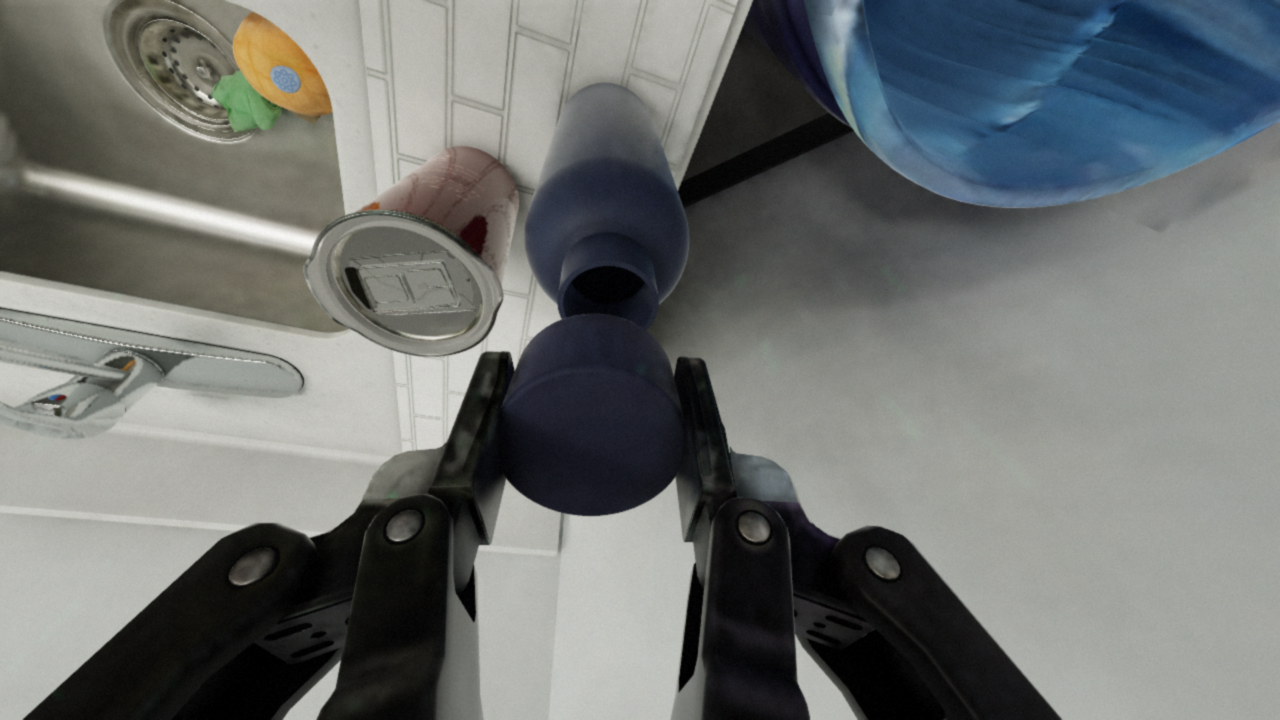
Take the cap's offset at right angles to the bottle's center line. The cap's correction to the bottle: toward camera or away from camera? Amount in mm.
Away from camera, 5 mm.
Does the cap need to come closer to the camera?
No.
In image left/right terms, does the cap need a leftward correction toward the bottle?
No
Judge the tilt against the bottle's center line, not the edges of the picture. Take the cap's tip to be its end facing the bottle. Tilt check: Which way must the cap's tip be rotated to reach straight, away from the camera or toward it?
The tip must be rotated 13° toward the camera.
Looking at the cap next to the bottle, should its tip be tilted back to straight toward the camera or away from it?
Its tip should be tilted back toward the camera.
